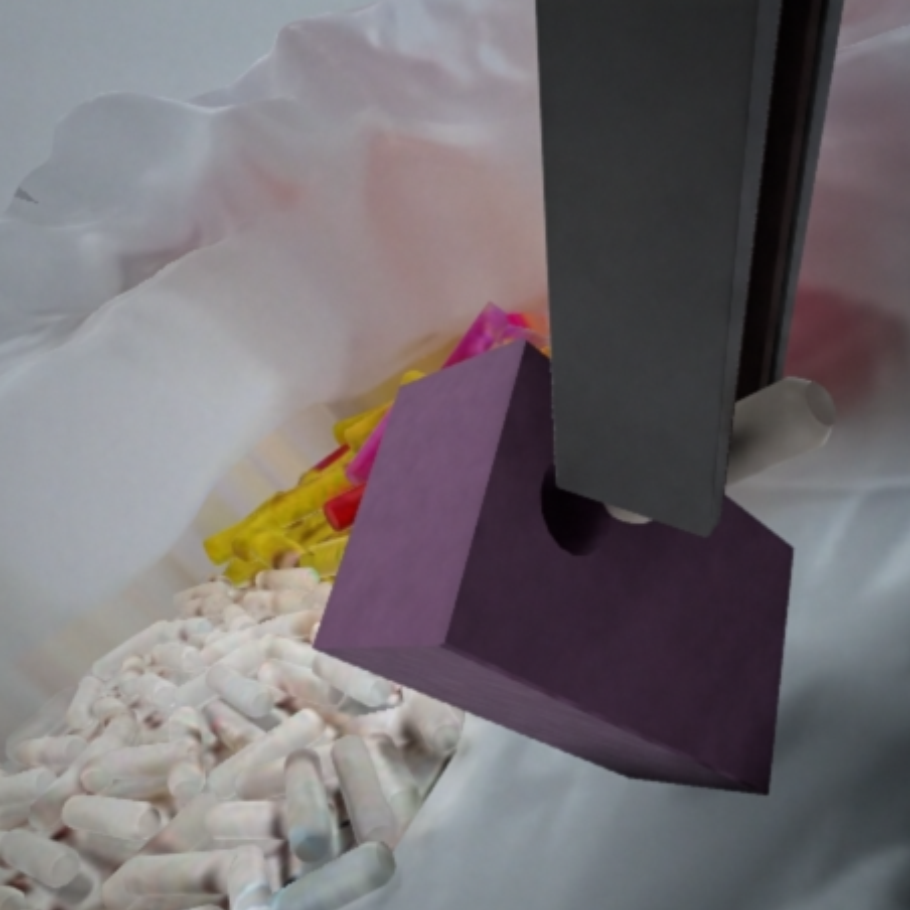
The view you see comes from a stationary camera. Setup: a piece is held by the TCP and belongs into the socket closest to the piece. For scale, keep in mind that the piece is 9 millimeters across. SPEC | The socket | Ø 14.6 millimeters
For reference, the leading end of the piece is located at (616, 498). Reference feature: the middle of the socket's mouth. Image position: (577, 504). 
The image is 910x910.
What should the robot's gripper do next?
Tilt the piece's rear end 11 degrees toward the bottom of the picture and 5 degrees to the far side, pivoting on its leading end. Then guide it straight in.
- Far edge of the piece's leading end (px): (635, 494)
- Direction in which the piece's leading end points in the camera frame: [-0.56, 0.33, 0.76]
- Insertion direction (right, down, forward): [-0.66, 0.16, 0.73]
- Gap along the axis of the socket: 7.0 mm
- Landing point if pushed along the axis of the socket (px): (578, 504)
